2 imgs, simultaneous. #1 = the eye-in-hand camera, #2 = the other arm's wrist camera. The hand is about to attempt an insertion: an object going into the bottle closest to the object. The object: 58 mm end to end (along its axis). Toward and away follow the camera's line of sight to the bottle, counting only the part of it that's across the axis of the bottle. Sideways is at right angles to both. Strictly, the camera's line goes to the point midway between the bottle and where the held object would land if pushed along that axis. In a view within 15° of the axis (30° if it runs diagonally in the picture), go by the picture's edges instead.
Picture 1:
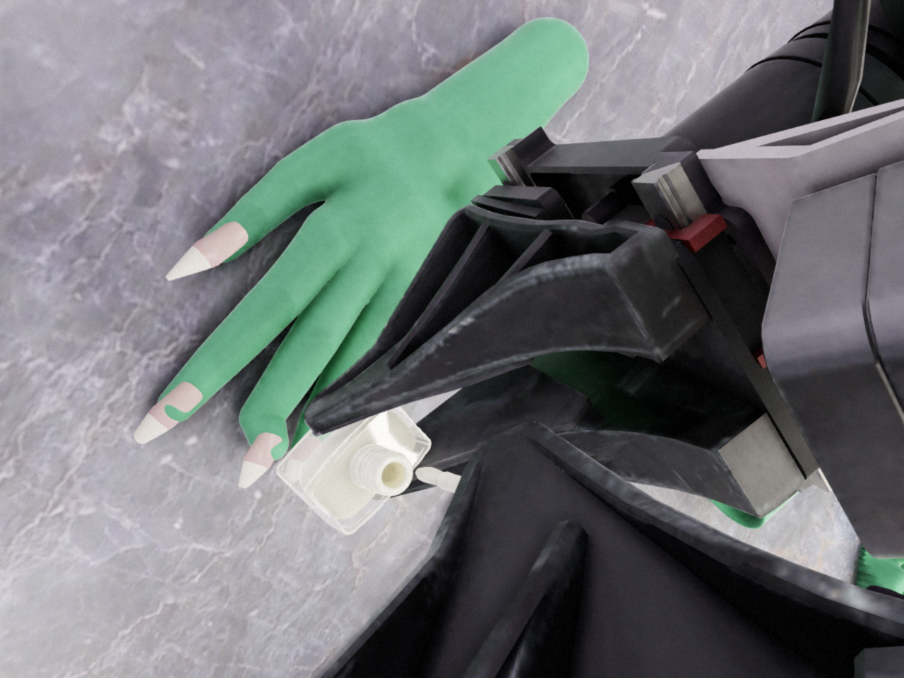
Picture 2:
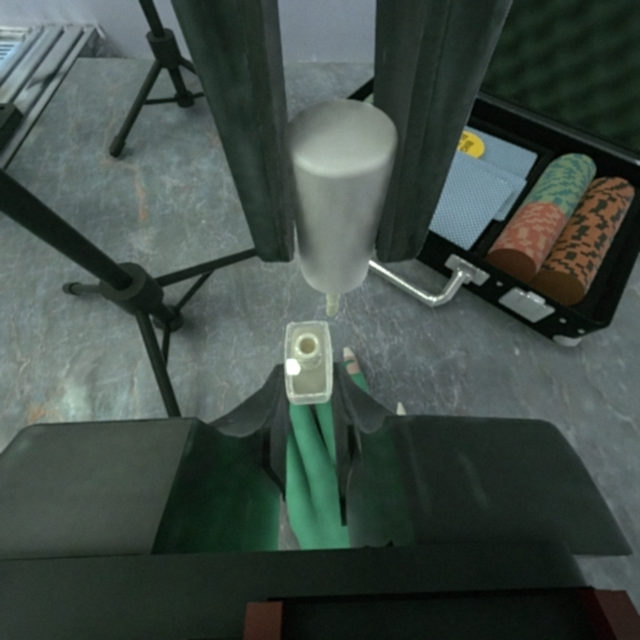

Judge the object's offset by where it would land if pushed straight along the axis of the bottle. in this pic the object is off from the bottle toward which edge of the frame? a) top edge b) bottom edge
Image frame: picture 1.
a
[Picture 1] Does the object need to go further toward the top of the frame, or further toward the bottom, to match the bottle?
Further toward the bottom
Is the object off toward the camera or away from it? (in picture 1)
toward
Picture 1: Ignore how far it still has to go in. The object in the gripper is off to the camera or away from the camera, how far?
To the camera, 9 mm.
